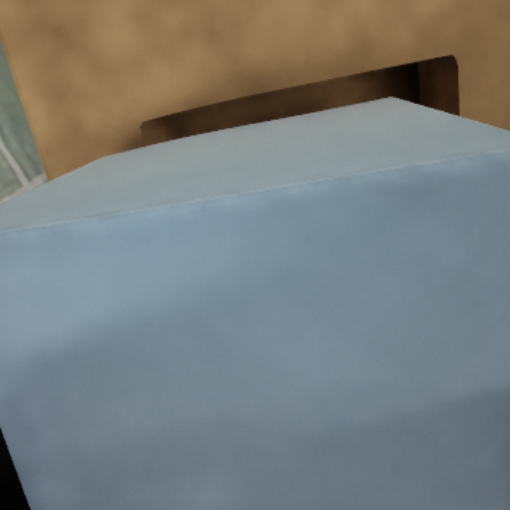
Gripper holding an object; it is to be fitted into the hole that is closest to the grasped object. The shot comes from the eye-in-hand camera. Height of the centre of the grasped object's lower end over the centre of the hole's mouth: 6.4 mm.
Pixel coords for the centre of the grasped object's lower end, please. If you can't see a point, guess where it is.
[268, 270]

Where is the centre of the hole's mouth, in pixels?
[314, 243]

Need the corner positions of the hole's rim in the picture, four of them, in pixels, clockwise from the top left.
[137, 116], [457, 53], [465, 351], [206, 382]

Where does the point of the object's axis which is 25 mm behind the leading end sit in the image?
[265, 313]

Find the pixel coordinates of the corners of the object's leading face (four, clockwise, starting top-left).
[98, 152], [395, 95], [416, 373], [170, 403]

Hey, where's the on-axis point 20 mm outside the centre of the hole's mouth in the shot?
[319, 272]

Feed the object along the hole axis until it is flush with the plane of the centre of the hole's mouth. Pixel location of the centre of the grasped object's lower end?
[268, 261]

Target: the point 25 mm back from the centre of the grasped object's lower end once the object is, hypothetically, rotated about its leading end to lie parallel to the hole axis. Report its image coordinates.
[264, 316]

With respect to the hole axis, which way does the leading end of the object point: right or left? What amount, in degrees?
0°

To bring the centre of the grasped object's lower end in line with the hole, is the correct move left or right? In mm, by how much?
12 mm right

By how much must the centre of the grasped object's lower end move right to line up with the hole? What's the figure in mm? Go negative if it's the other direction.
12

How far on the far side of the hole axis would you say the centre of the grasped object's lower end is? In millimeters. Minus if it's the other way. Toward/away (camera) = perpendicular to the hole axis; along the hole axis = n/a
5

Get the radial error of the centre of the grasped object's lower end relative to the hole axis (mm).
13
